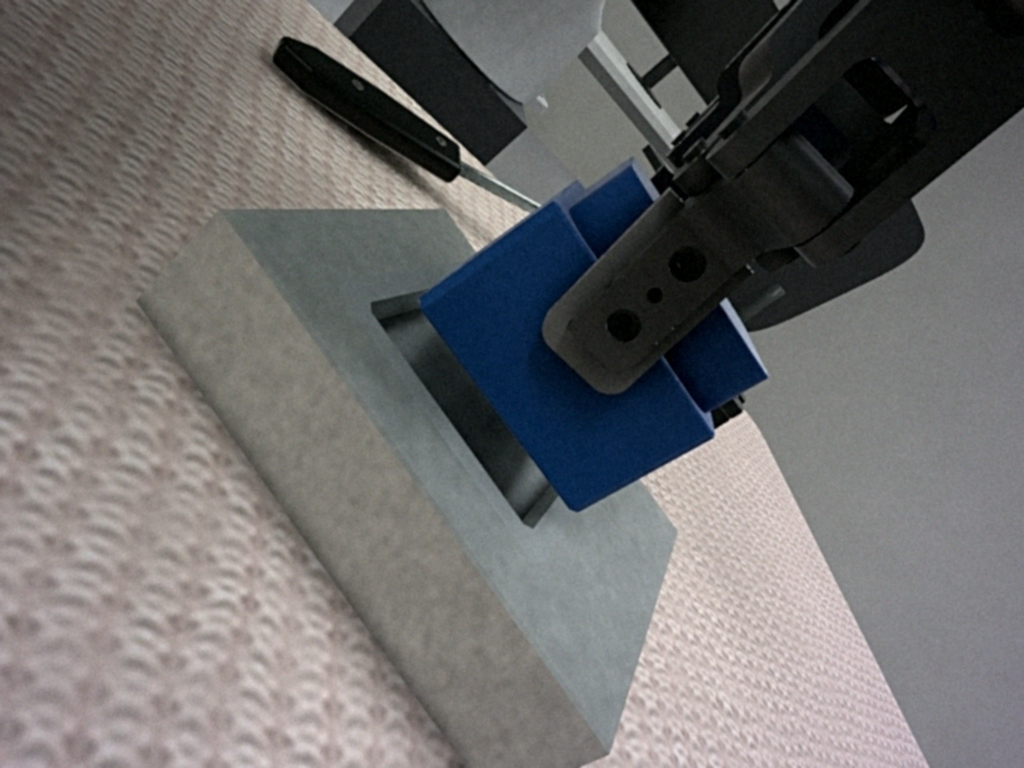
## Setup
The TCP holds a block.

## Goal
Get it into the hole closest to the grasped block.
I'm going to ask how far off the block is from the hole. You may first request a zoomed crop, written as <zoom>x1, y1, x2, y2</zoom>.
<zoom>310, 200, 760, 650</zoom>
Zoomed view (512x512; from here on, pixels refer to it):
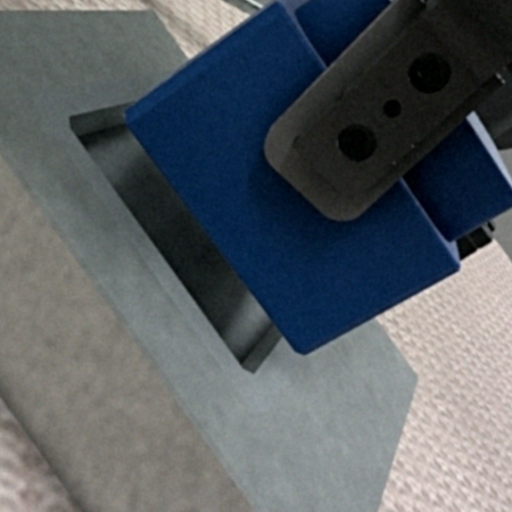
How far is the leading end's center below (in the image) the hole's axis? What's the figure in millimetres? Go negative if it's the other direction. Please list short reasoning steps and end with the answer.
Leading end at (236, 195), hole at (211, 213)
Gap along the axis ≈ 7.3 mm
Pushed straight in, it lands at (212, 213)
Its miss has a component of 0.9 px down in the image
Scale that way ≈ 4.34 px/mm
Offset = 0.9 / 4.34 = 0.2 mm
Answer: 0.2
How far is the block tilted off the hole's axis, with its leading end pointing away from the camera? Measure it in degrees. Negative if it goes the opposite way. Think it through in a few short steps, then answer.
Leading end at (236, 195)
10 mm back along its center line: (271, 172)
If it were straight, that would be at (269, 171)
The difference has a component of 1.2 px away from the camera
At about 1.52 px/mm, that's 1.2 / 1.52 = 0.8 mm
Its back end leans asin(0.8 / 10) = 5° that way, so its leading end points toward the camera
Answer: -5
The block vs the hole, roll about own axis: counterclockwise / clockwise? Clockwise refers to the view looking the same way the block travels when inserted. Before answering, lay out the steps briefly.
Across its leading end, its midline runs from (155, 85) to (311, 299)
Matched to the hole, that would run from (163, 82) to (308, 308)
So it's rolled about 11° counterclockwise
Answer: counterclockwise
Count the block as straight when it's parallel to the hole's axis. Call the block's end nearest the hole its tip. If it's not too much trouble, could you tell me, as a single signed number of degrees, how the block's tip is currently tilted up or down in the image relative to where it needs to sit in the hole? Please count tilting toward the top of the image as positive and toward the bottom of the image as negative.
+3°
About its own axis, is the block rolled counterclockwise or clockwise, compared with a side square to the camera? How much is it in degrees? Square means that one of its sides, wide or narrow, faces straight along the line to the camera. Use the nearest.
counterclockwise, 10°
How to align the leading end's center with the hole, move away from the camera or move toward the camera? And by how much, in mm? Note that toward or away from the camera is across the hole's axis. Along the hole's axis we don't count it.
toward, 0.5 mm
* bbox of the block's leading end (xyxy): [117, 63, 319, 363]
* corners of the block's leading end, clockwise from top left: (117, 116), (184, 63), (319, 251), (301, 363)
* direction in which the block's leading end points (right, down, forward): [-0.80, 0.51, 0.32]
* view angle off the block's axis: 72°
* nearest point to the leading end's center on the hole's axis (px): (234, 195)
